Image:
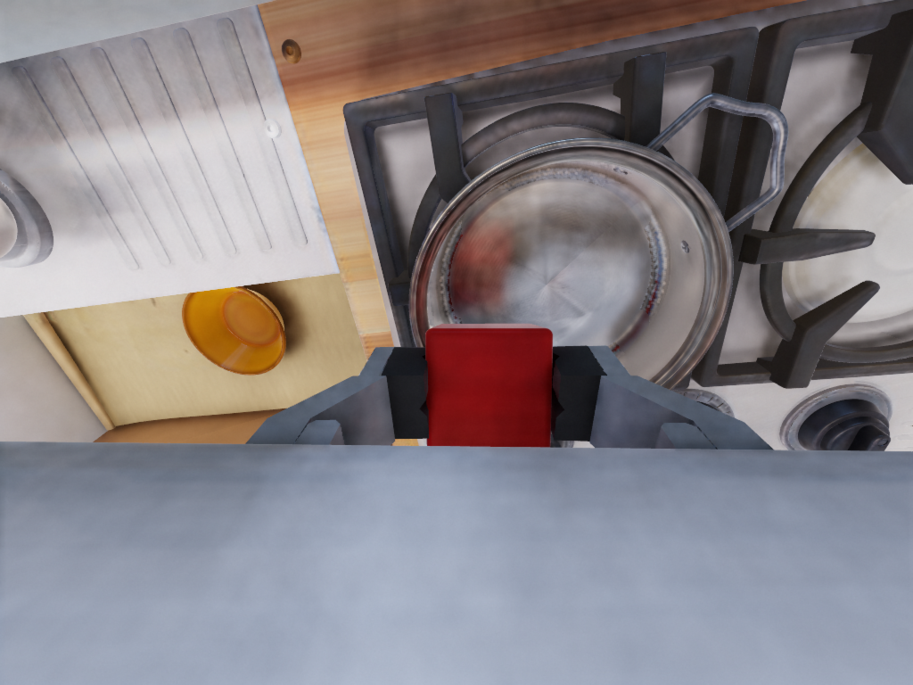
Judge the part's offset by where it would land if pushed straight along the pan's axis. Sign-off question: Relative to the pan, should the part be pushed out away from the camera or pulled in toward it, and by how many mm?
In toward the camera, 7 mm
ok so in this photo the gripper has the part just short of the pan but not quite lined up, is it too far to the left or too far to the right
too far to the left
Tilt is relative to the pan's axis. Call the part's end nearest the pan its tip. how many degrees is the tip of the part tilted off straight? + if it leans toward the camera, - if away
-22.1°
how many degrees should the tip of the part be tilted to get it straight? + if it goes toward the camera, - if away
+22.1°
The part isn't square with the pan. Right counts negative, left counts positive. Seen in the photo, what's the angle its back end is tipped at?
-6.0°
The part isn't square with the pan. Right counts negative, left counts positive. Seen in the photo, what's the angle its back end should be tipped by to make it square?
6.0°
